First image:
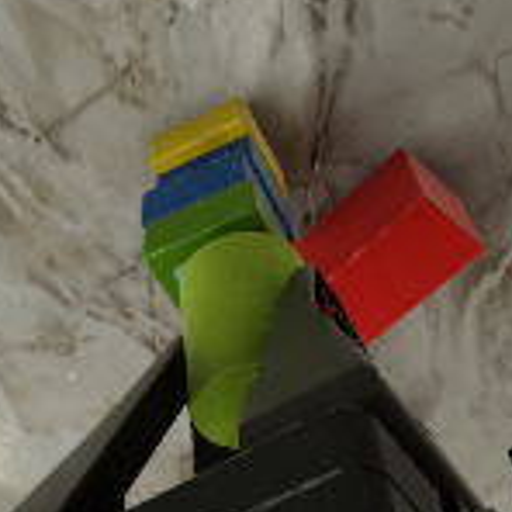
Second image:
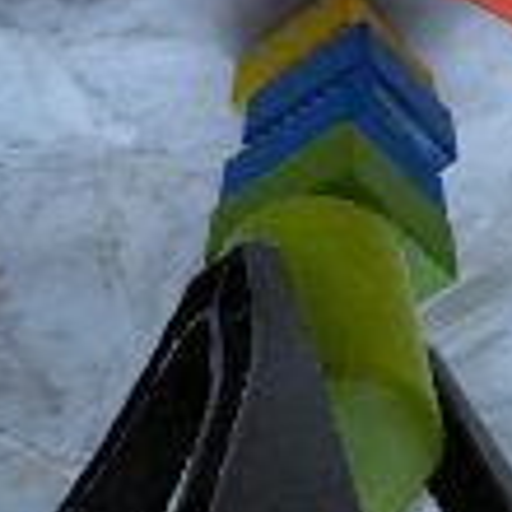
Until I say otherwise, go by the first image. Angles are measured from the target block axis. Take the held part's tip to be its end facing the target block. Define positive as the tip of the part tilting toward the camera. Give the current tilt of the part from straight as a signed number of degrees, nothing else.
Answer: 6

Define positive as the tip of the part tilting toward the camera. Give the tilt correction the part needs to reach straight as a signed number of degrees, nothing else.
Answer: -6

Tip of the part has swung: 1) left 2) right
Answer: 1

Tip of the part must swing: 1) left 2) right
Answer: 2

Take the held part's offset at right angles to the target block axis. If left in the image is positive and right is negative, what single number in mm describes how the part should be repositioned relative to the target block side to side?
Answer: +4.1 mm

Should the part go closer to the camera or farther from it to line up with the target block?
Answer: Farther

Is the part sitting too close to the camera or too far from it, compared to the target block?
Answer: Too close
